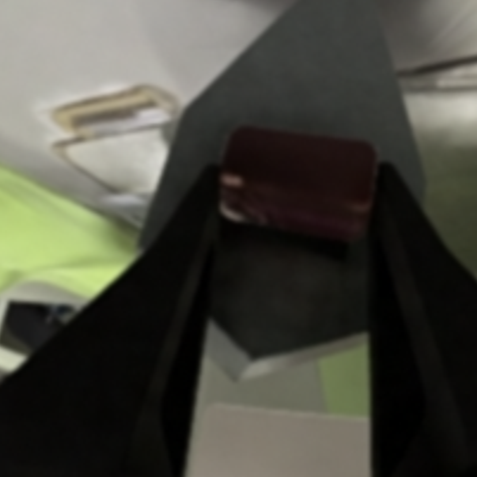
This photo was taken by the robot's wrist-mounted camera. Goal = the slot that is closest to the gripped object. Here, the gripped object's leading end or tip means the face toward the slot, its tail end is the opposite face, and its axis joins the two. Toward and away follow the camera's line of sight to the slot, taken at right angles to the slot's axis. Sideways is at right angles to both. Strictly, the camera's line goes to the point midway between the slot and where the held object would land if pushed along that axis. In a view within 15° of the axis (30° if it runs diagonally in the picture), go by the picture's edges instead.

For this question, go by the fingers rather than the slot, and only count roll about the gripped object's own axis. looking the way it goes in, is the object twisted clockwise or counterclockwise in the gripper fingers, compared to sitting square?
clockwise
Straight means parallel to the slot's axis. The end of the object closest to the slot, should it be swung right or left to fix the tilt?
It should be swung left.
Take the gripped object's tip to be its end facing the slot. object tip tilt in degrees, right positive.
15
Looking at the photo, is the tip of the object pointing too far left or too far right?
It's pointing too far right.
